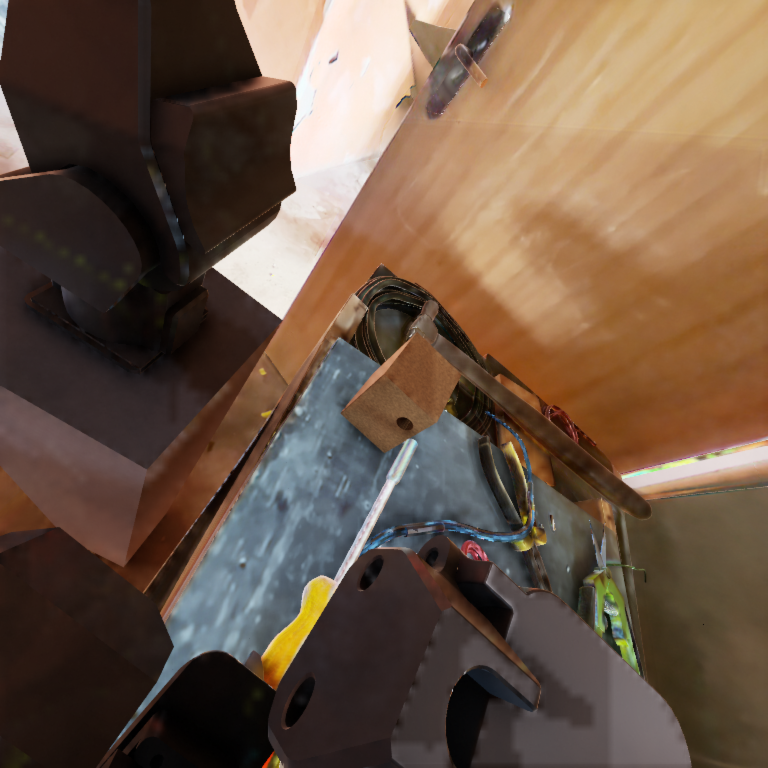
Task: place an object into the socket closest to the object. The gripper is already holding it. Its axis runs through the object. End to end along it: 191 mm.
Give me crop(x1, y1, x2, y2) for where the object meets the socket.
crop(380, 390, 480, 490)
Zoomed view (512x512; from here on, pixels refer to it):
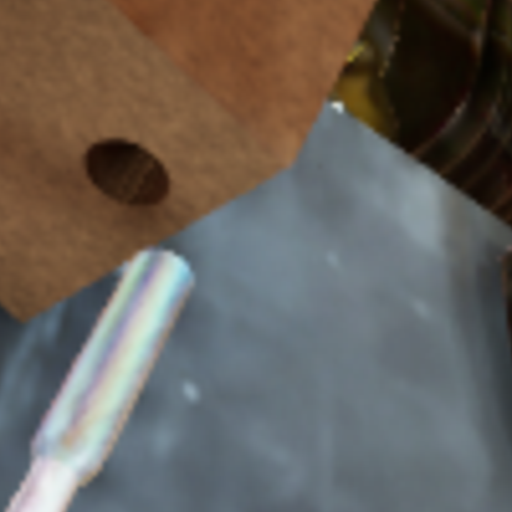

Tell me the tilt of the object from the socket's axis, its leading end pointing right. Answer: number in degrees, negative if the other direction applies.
0

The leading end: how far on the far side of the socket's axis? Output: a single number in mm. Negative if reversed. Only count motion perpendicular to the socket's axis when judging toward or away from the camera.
4.5

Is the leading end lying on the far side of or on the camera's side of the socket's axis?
far side

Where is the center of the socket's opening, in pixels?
[126, 173]

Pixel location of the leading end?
[164, 269]

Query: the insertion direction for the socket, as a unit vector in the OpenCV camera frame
[0.44, -0.58, 0.69]

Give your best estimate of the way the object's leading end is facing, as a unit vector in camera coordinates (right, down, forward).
[0.44, -0.58, 0.68]

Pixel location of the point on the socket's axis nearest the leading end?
[104, 209]

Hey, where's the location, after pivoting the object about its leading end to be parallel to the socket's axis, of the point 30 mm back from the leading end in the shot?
[67, 443]

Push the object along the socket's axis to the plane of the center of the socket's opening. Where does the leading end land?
[184, 232]

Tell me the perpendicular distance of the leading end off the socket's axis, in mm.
11.5 mm
